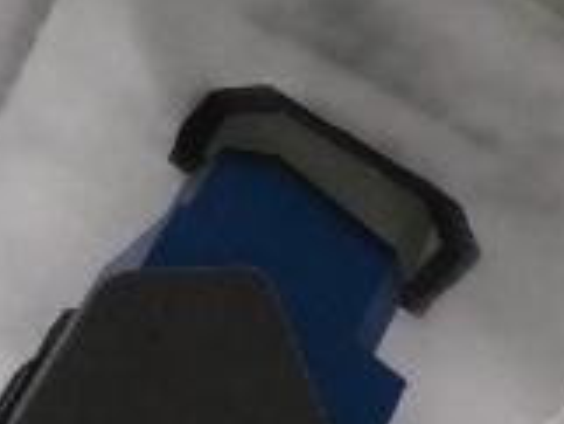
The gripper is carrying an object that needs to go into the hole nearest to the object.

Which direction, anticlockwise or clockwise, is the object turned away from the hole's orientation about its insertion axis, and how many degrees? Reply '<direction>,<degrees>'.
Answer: clockwise,9.8

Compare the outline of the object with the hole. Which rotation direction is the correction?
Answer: Counterclockwise

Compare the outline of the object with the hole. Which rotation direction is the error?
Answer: Clockwise

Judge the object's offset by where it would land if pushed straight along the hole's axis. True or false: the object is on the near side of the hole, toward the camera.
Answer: False
